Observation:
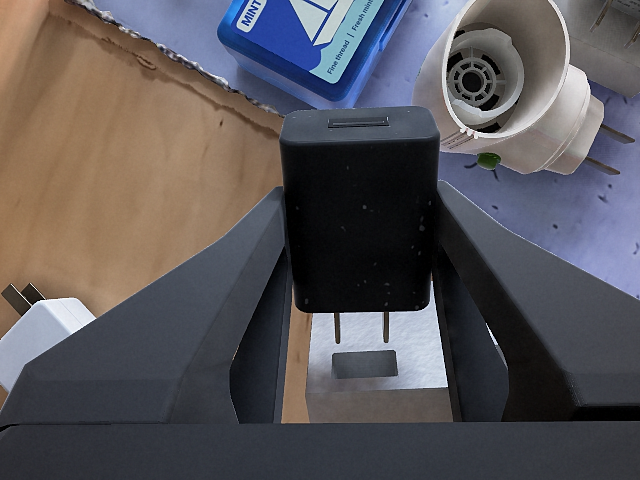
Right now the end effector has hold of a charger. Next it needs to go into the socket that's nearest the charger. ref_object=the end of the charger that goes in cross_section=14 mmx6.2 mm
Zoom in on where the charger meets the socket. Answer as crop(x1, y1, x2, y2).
crop(230, 140, 510, 420)
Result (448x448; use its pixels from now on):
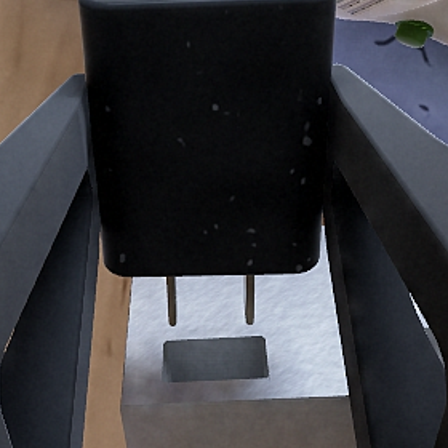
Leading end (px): (210, 314)
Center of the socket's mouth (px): (214, 358)
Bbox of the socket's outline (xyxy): [161, 335, 269, 382]
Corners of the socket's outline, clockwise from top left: (163, 340), (265, 335), (269, 378), (161, 382)
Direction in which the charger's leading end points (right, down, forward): [0.05, 0.85, 0.53]
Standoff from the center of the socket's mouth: 10.7 mm
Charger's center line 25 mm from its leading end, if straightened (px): (199, 189)
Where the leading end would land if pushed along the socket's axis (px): (215, 361)
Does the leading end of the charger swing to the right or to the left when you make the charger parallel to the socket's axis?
Right
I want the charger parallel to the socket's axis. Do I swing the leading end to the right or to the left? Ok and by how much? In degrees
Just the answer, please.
3.3° right
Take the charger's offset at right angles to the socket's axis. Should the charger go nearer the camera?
No
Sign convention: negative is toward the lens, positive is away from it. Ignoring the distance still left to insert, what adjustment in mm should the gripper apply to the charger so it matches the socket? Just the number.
0.7
